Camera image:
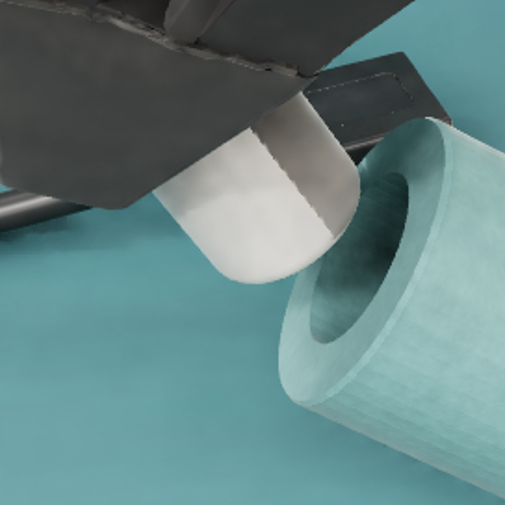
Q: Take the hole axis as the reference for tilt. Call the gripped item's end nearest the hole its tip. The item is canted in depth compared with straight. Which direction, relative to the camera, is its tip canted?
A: Away from the camera

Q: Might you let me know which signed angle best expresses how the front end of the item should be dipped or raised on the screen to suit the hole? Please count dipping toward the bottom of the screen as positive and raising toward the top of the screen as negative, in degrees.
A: -22°

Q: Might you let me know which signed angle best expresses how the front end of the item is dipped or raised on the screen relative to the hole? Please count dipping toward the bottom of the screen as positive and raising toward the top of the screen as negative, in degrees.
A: +22°
